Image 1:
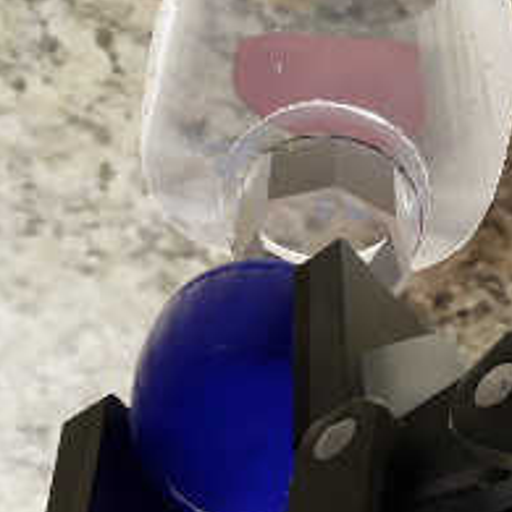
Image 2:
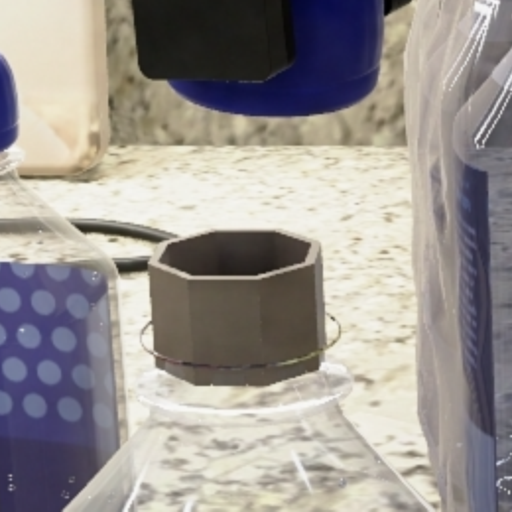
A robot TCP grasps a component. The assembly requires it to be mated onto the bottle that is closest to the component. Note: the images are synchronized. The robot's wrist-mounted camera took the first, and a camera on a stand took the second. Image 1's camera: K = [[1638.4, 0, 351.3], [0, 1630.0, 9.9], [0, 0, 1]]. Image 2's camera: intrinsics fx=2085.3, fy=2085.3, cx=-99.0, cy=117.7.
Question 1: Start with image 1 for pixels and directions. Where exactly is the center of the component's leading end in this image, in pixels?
[265, 360]

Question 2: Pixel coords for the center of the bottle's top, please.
[322, 265]

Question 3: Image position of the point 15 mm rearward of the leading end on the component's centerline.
[253, 418]

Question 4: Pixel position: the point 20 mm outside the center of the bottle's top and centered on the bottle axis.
[319, 342]

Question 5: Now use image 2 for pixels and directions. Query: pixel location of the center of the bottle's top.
[234, 252]

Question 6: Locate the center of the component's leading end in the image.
[270, 84]

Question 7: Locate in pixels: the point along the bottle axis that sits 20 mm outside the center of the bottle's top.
[226, 124]

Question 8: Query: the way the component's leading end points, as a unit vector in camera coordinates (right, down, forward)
[0.03, 0.94, 0.33]

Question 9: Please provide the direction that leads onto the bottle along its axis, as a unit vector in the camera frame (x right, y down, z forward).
[0.10, 0.97, 0.23]

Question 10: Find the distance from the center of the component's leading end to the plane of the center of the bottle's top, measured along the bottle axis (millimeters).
25.1 mm

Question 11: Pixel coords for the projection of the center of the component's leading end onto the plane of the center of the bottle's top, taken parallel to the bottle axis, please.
[279, 246]

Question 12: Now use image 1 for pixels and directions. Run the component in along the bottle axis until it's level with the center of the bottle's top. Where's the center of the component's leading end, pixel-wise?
[274, 261]

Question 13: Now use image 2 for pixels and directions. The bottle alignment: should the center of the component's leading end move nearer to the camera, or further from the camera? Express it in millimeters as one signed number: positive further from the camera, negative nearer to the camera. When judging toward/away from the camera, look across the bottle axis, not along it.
-2.1

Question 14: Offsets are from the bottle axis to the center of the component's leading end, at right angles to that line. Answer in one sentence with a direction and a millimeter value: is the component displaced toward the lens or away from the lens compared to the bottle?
It is displaced 2.1 mm away from the lens.

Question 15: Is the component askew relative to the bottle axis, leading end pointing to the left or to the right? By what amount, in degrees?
Left, 4.8°

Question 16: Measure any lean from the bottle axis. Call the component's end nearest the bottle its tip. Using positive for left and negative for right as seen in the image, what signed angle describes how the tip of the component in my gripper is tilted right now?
4.8°

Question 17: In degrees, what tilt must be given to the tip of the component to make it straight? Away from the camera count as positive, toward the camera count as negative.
-5.2°

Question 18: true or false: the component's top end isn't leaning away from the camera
true

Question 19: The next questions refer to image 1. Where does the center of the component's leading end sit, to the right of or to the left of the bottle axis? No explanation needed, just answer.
Left
